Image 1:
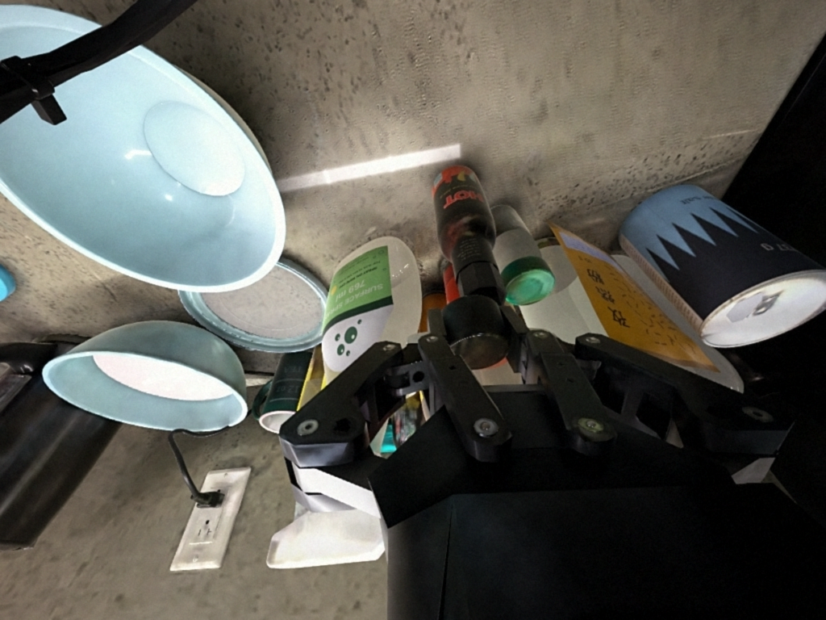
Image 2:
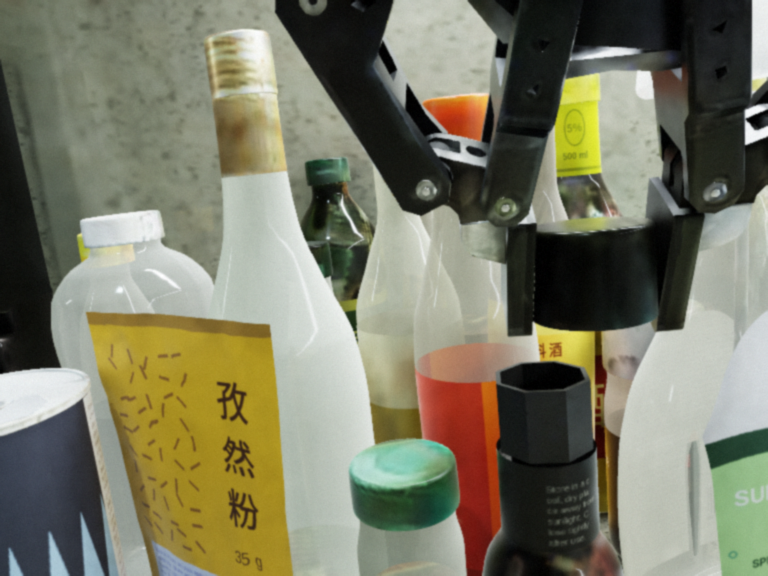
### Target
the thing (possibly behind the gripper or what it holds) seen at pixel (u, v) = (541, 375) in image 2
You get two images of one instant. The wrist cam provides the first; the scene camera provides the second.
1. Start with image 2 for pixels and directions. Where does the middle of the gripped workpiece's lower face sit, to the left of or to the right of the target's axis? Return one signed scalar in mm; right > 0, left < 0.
15.1
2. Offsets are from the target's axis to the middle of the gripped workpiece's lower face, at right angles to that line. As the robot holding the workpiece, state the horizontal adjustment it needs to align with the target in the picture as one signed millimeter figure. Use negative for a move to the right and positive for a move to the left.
+15.1 mm
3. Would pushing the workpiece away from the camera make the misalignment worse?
No
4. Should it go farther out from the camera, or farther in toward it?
Farther out from the camera, 7.3 mm.
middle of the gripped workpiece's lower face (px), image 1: (468, 316)
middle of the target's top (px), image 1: (484, 300)
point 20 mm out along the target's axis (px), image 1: (491, 325)
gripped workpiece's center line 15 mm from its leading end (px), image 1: (473, 337)
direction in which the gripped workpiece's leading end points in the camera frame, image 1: [-0.04, -0.74, 0.68]
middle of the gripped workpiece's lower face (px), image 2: (592, 315)
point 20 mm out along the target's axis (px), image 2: (537, 311)
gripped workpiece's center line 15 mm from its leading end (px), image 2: (590, 262)
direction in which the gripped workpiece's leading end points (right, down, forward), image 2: [0.11, 0.98, 0.18]
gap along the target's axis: 20.1 mm
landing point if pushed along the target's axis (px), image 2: (595, 383)
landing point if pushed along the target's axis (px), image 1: (463, 291)
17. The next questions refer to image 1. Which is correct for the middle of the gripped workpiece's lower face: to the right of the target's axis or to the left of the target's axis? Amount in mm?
left, 10.9 mm
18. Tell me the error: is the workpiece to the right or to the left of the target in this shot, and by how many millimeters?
To the left, 10.9 millimeters
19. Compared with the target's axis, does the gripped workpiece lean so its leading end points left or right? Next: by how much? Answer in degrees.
0.0°
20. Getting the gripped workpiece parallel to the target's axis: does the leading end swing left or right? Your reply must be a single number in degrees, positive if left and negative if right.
0.0
